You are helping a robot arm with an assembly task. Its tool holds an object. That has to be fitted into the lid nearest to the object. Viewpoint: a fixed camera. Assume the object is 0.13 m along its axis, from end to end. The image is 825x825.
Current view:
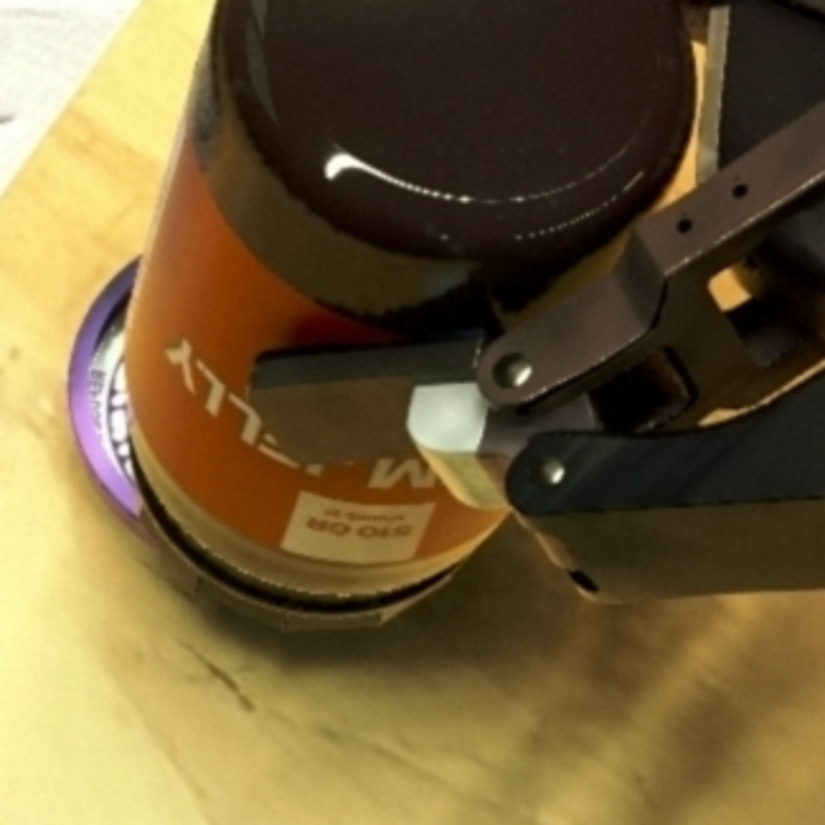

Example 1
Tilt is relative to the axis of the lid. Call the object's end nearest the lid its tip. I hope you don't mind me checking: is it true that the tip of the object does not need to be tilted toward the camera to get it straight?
Yes

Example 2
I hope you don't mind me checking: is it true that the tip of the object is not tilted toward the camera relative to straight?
No

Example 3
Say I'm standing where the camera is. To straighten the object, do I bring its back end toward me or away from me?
Toward

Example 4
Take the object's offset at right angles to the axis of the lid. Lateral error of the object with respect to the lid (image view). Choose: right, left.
Right

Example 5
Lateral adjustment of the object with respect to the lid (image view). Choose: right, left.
Left

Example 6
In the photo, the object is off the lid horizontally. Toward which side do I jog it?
The left side

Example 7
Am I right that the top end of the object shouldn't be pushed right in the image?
Yes

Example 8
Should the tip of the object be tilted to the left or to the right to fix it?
The tip should be tilted to the right.

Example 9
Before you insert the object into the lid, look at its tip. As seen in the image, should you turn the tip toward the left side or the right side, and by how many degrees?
The right side, 8 degrees

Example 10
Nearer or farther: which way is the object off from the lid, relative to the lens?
Nearer

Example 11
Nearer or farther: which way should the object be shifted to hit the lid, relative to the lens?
Farther
